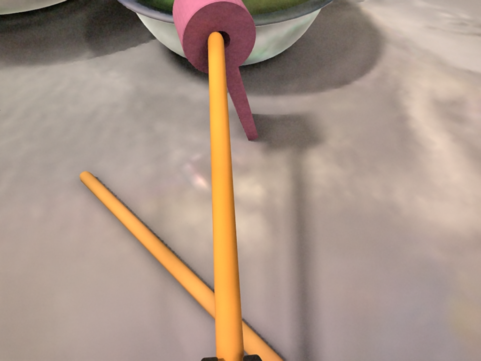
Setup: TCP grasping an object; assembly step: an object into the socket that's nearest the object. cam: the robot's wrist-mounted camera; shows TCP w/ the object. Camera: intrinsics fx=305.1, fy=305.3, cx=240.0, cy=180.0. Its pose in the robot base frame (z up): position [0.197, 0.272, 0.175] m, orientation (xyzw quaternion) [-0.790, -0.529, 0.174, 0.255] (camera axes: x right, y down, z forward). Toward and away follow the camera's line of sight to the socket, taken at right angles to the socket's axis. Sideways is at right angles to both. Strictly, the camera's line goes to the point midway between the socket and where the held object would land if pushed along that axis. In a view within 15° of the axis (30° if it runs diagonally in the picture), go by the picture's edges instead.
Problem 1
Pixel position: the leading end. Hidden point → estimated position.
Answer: (215, 37)

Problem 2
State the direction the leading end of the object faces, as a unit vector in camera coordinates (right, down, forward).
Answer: [-0.07, -0.92, 0.40]

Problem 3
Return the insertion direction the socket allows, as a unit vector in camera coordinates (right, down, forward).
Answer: [-0.28, -0.78, 0.56]

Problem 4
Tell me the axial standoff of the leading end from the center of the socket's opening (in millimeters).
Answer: 1.7 mm

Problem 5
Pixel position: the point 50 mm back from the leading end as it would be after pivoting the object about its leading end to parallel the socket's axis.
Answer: (252, 116)

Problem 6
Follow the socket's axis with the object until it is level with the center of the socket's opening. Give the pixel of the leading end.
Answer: (214, 35)

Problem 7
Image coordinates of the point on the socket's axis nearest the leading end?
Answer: (221, 43)

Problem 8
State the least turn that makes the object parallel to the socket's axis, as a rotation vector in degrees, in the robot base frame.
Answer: [-1, -13, 12]

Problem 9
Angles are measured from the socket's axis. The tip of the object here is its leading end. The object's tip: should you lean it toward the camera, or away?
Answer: away

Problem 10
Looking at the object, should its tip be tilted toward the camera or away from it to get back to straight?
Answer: away

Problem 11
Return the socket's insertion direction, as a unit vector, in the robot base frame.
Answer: [-0.99, 0.10, 0.00]

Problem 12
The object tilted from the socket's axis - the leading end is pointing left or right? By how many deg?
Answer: right, 16°

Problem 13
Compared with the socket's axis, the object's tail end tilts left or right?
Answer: left

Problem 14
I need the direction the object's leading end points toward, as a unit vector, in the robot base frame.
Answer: [-0.93, 0.31, 0.22]

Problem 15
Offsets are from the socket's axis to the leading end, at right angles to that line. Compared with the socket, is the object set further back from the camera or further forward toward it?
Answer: Further forward

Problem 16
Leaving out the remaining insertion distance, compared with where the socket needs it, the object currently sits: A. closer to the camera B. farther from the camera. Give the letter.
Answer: A
